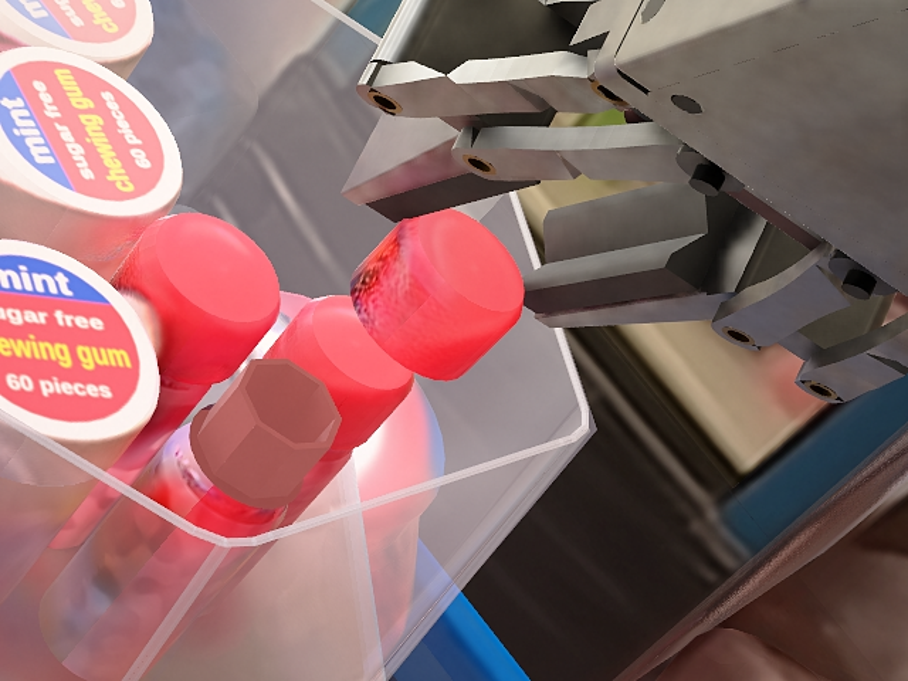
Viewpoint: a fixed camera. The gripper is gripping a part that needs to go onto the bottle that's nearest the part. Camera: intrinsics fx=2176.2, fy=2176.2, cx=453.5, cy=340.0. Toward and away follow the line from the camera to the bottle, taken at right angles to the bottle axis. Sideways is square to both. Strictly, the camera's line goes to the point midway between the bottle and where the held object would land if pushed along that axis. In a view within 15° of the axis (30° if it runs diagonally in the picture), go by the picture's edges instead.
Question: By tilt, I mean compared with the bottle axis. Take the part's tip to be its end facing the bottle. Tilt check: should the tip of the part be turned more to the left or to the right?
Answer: right
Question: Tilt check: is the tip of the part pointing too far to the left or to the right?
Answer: left
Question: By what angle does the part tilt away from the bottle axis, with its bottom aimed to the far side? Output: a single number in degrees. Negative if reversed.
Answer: -4
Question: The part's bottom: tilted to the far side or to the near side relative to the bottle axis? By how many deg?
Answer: near side, 4°
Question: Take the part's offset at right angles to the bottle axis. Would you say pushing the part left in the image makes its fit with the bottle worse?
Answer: No
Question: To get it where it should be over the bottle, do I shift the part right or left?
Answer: left
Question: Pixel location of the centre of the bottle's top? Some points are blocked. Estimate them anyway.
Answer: [290, 403]
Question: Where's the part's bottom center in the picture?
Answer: [410, 321]
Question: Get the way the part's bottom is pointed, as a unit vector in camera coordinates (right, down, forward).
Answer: [-0.60, 0.60, 0.53]
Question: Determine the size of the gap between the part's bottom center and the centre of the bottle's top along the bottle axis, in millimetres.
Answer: 32.1 mm
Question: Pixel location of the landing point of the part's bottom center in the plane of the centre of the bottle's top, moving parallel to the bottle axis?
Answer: [325, 419]
